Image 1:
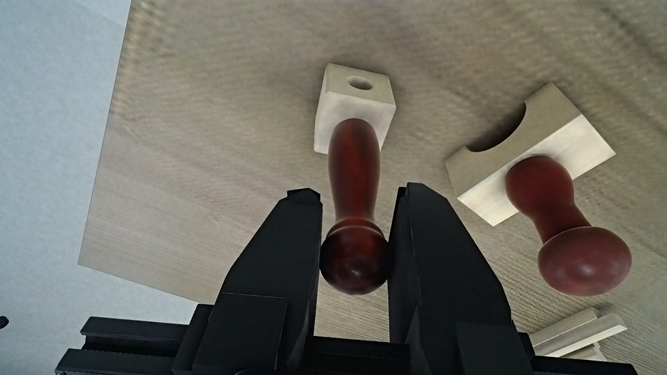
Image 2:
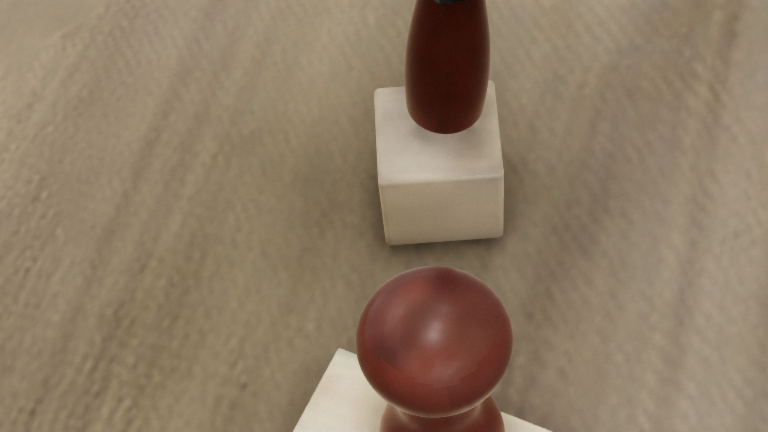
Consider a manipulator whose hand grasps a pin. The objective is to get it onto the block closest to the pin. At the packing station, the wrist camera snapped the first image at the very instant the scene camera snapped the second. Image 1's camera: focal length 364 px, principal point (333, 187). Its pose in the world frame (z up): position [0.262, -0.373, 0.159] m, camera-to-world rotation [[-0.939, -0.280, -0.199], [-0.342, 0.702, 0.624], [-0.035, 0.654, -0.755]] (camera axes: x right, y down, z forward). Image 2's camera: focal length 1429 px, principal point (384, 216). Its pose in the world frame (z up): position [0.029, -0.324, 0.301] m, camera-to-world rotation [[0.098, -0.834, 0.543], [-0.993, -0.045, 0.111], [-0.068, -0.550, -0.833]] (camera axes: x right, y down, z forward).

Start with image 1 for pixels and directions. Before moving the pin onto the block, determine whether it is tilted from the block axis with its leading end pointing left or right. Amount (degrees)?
0 degrees

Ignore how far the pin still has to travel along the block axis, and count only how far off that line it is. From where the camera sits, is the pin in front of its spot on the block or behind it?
in front

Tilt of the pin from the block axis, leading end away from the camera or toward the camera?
Away

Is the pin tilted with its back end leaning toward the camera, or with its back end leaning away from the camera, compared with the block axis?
Toward
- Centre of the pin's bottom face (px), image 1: (353, 137)
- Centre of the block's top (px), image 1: (352, 131)
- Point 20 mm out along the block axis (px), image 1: (353, 160)
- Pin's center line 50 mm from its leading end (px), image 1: (354, 223)
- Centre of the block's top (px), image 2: (437, 128)
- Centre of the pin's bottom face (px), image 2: (444, 105)
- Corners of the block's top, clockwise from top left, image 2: (373, 86), (494, 76), (504, 173), (377, 182)
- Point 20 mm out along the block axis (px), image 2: (433, 75)
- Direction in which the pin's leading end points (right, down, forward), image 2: [0.00, 0.57, 0.82]
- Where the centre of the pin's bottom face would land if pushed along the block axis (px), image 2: (445, 127)
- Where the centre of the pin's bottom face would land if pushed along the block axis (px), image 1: (353, 126)

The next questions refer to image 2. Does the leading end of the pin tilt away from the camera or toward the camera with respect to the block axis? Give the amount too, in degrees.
Toward, 1 degree
